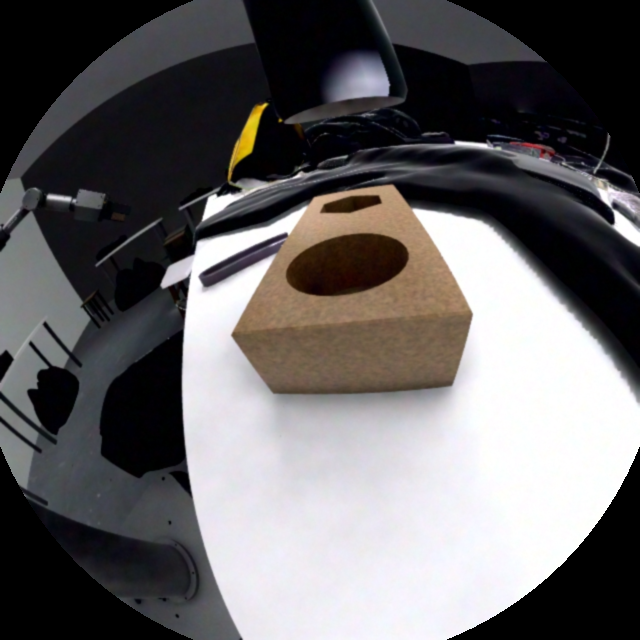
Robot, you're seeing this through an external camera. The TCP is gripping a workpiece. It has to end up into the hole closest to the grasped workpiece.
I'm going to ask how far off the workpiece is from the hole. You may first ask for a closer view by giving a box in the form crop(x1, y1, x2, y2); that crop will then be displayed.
crop(190, 20, 530, 360)
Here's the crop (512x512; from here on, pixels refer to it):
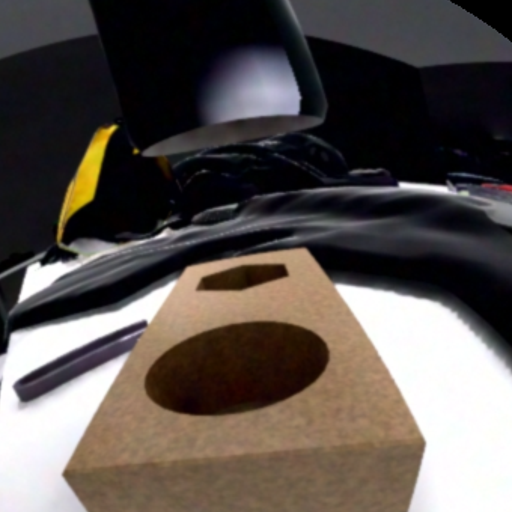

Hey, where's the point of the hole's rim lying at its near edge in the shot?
[237, 413]

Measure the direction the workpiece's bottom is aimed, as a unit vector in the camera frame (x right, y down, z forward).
[0.25, 0.72, 0.65]

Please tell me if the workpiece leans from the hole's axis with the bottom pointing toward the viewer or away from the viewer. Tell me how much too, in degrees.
1 degree away

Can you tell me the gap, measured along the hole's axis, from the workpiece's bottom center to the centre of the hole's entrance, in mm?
49.0

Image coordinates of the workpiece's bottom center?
[231, 134]

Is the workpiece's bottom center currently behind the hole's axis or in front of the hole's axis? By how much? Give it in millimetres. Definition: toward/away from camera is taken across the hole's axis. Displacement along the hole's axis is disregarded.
9.0 mm behind

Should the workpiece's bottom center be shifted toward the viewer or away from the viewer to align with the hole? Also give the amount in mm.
9.0 mm toward

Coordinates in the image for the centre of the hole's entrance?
[234, 358]

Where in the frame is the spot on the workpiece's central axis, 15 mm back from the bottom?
[213, 74]

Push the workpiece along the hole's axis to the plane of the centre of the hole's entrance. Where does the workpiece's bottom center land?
[274, 335]
